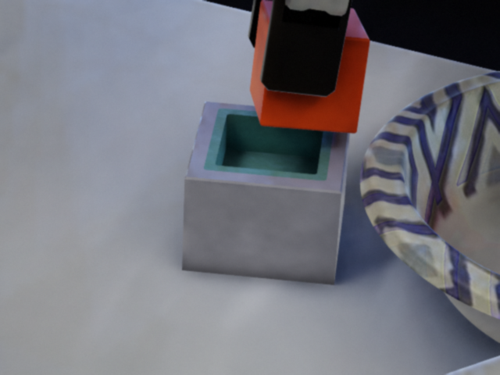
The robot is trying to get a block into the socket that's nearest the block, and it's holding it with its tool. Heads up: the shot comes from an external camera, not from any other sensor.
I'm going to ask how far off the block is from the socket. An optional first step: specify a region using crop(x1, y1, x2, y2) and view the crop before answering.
crop(170, 40, 430, 300)
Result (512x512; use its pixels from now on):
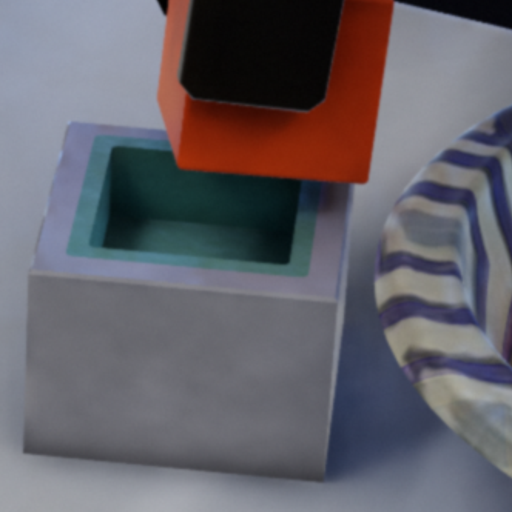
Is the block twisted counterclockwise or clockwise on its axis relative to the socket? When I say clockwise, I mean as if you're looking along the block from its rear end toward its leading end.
counterclockwise
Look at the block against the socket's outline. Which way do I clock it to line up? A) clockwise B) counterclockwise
A
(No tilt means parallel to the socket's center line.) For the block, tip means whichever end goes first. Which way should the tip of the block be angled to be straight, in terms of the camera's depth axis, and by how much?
Away from the camera, 10°
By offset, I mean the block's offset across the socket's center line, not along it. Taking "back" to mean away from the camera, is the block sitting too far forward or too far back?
too far back
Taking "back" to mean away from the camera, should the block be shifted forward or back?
forward
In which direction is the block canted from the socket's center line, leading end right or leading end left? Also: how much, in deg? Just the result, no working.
left, 4°
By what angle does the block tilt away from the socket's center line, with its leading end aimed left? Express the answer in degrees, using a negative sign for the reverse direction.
4
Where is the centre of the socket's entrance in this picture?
(198, 203)
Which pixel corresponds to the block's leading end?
(259, 143)
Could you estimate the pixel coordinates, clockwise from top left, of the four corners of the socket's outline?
(112, 145), (304, 163), (289, 265), (88, 246)
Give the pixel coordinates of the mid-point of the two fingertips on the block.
(237, 59)
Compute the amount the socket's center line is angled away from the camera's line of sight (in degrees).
59°
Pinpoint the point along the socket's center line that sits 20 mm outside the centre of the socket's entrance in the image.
(204, 89)
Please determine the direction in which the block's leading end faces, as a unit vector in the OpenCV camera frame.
[-0.13, 0.92, 0.38]
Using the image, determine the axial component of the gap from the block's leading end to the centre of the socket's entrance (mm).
6.3 mm
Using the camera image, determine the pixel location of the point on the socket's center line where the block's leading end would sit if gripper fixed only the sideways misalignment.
(200, 168)
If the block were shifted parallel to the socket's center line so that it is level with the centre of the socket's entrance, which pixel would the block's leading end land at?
(257, 178)
